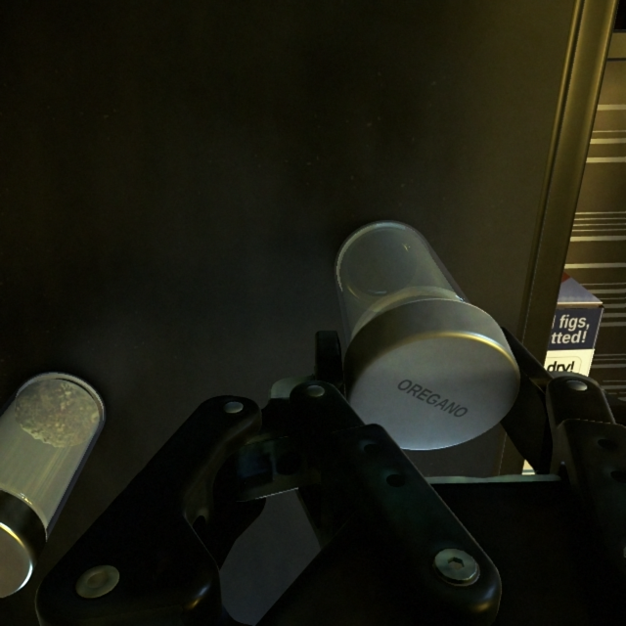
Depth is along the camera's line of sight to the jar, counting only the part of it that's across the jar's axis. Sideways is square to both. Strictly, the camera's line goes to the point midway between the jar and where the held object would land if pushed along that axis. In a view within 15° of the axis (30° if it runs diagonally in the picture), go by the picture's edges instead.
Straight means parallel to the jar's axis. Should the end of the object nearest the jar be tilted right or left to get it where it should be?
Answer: left
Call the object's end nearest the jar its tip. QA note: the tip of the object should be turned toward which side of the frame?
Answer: Left
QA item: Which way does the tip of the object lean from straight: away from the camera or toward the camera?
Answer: The tip leans 11° toward the camera.
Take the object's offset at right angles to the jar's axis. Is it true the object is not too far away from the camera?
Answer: Yes
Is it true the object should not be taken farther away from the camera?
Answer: No
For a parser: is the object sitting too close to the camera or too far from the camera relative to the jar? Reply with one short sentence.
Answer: It is too close to the camera.
